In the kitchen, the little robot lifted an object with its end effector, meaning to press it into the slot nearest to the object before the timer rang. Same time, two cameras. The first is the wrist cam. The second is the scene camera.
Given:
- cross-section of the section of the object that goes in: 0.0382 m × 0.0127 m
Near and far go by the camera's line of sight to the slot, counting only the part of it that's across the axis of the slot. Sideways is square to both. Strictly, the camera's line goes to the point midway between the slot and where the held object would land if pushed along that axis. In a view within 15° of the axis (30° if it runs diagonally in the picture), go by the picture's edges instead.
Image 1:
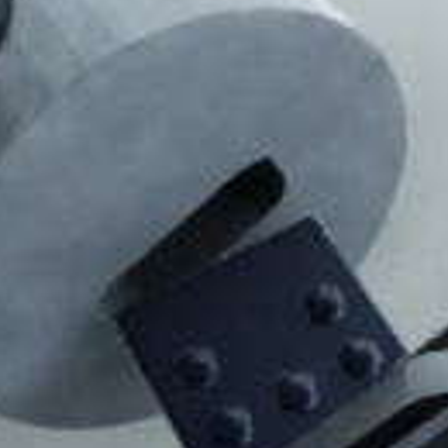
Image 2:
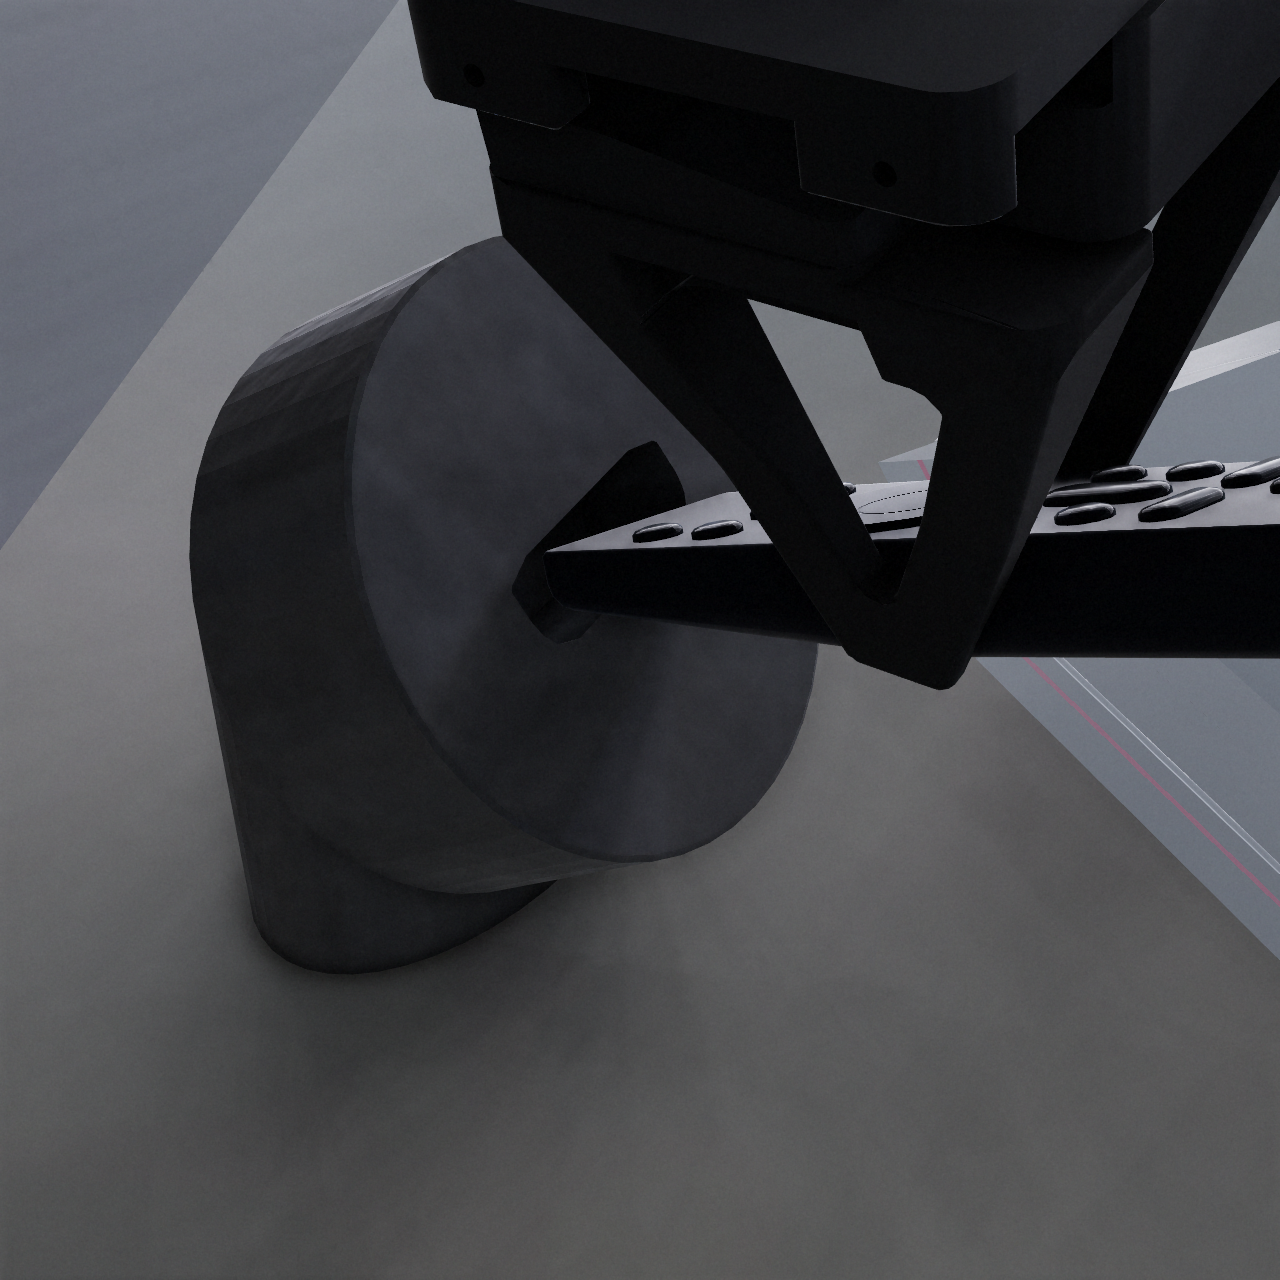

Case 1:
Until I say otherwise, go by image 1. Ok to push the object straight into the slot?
No. Swing the object's rear end 5.6° right and 10.3° to the near side, pivoting on its leading end. Roll it 20.7° counterclockwise, as seen from its rear end. Move the object 3 mm to the near side. Then guide it straight in.

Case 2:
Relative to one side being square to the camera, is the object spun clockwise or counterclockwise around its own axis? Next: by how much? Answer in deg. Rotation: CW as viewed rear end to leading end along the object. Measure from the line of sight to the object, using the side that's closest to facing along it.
clockwise, 10.6°
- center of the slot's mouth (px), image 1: [192, 247]
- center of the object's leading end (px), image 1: [215, 273]
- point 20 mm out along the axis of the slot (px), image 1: [253, 326]
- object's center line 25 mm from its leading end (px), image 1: [288, 393]
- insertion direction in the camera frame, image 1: [-0.51, -0.58, 0.63]
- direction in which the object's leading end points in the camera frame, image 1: [-0.48, -0.73, 0.49]
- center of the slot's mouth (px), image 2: [604, 542]
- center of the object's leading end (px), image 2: [640, 552]
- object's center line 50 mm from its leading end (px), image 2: [916, 547]
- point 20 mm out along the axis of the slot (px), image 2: [704, 510]
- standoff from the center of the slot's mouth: 5 mm
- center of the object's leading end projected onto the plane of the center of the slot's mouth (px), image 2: [616, 559]
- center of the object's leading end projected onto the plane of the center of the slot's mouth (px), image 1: [201, 254]

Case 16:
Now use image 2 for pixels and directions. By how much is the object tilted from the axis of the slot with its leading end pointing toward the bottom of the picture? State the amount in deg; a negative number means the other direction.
-11.4

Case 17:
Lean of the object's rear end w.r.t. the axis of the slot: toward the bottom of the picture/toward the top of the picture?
down
